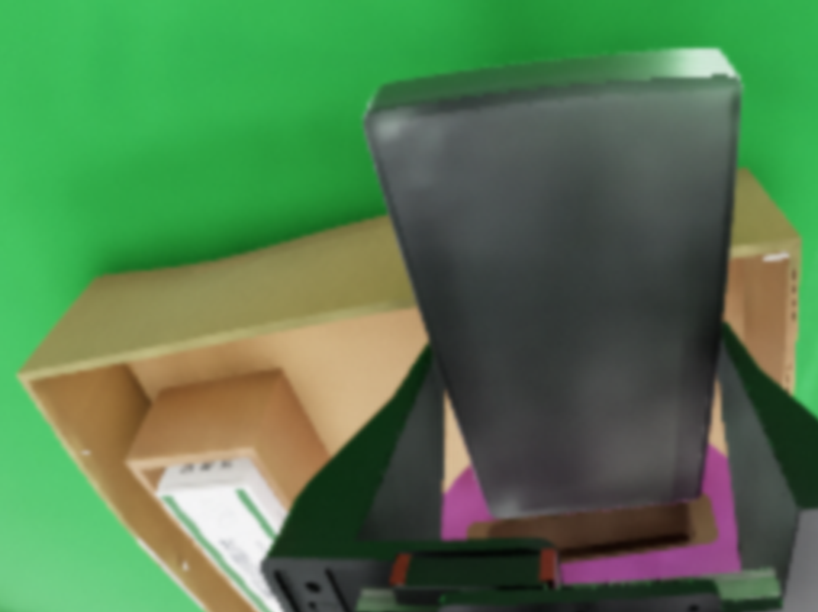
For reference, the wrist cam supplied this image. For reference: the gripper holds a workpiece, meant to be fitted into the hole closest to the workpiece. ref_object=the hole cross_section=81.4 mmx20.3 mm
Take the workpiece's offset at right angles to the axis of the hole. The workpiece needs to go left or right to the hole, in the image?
Left
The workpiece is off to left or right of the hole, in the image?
Right
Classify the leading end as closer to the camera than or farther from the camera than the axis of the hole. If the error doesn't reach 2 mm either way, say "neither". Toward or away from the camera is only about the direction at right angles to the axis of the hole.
farther
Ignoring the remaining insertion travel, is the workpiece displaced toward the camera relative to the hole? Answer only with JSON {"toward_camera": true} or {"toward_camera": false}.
{"toward_camera": false}
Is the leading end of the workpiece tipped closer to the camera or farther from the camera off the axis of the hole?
farther
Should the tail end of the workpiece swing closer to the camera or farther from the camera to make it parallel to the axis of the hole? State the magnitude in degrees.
7° farther
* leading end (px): [594, 492]
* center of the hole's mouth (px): [589, 533]
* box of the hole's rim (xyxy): [486, 499, 696, 567]
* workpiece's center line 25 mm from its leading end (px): [590, 455]
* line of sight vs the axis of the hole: 35°
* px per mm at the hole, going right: 2.6
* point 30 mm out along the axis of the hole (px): [579, 486]
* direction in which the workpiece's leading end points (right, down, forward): [0.09, 0.65, 0.75]
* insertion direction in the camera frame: [0.14, 0.73, 0.67]
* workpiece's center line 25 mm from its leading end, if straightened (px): [586, 449]
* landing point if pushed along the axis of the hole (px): [599, 521]
